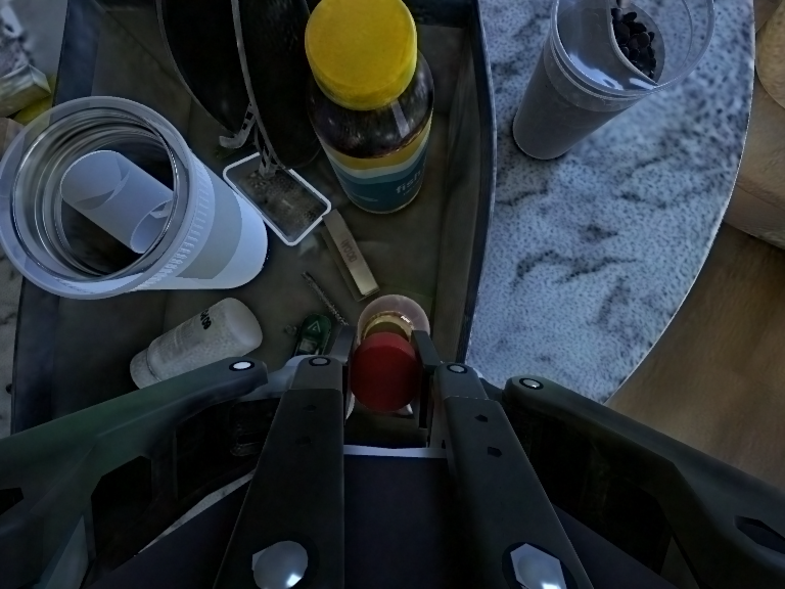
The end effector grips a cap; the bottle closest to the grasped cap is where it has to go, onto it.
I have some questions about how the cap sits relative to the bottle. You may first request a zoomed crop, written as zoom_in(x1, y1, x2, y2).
zoom_in(320, 280, 450, 410)
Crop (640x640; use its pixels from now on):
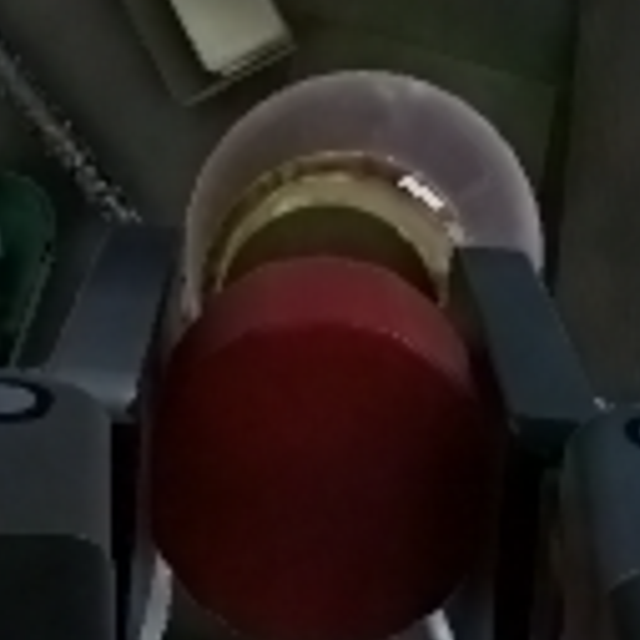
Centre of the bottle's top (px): (327, 314)
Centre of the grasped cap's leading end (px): (320, 403)
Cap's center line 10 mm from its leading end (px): (321, 461)
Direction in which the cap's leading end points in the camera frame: [-0.03, -0.20, 0.98]
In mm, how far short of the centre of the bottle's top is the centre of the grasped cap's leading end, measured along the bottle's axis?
Can't tell exactly from nearly end-on: about 6 to 20 mm. A look from the side would settle it.
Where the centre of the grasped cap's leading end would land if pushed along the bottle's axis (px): (326, 388)
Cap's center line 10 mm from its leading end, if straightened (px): (311, 426)
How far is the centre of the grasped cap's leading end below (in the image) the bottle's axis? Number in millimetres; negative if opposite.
+5.9
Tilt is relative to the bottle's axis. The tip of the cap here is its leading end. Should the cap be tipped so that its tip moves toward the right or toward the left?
Its tip should move toward the right.
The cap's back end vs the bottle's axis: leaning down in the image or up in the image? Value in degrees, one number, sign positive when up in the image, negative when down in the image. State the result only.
-14.3
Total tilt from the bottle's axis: 14.8°
